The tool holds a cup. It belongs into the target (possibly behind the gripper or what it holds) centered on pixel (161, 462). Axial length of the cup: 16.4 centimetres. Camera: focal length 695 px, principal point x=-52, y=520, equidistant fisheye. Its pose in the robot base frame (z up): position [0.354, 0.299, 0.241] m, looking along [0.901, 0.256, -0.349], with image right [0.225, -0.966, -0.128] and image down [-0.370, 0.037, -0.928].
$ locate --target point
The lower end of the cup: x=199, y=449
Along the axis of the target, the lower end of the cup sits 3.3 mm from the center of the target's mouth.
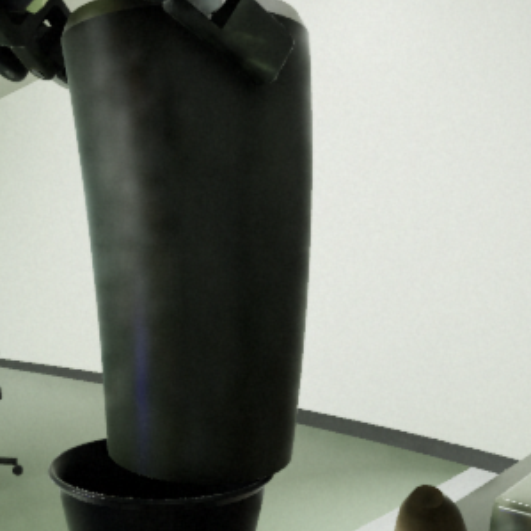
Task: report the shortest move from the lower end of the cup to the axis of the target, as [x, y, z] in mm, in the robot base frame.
[-4.1, 15.1, 0.0]
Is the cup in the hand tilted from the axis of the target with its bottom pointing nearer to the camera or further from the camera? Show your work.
If it were straight, the cup would be seen about 74° from end-on
It's seen about 71° from end-on
Its tail end leans 74 - 71 = 3° nearer to the camera, so its bottom points further from the camera
Final answer: further
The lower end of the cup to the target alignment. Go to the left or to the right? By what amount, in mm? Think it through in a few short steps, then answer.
Bottom at x=199, y=449, target at x=161, y=462
Gap along the axis ≈ 3.3 mm
Pushed straight in, it lands at x=200, y=458
Its miss has a component of 38.3 px to the right
Scale that way ≈ 2.61 px/mm
Offset = 38.3 / 2.61 = 14.7 mm
Final answer: 14.7 mm left
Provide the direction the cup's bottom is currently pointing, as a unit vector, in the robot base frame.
[0.06, 0.03, -1.00]
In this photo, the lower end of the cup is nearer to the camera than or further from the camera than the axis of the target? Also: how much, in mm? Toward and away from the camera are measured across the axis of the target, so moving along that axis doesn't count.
Unclear from this view: somewhere between 0.0 mm and 10.0 mm further. I'd look again from closer, or from another side.
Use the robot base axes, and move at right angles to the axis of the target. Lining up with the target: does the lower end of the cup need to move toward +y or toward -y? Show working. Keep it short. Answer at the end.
Move to the right ≈ -14.7 mm, along [-0.08, -1.00, 0.00]
Move further from the camera ≈ -5.3 mm, along [1.00, -0.08, 0.00]
y: -14.7 × -1.0 + -5.3 × -0.08 = 15.1 mm
Final answer: +y
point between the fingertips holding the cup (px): x=228, y=111
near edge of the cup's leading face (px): x=203, y=485
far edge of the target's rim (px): x=163, y=434
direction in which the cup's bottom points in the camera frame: [0.11, 0.91, 0.41]
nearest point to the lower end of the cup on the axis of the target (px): x=161, y=454
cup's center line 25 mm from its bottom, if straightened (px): x=198, y=384
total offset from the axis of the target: 15.6 mm
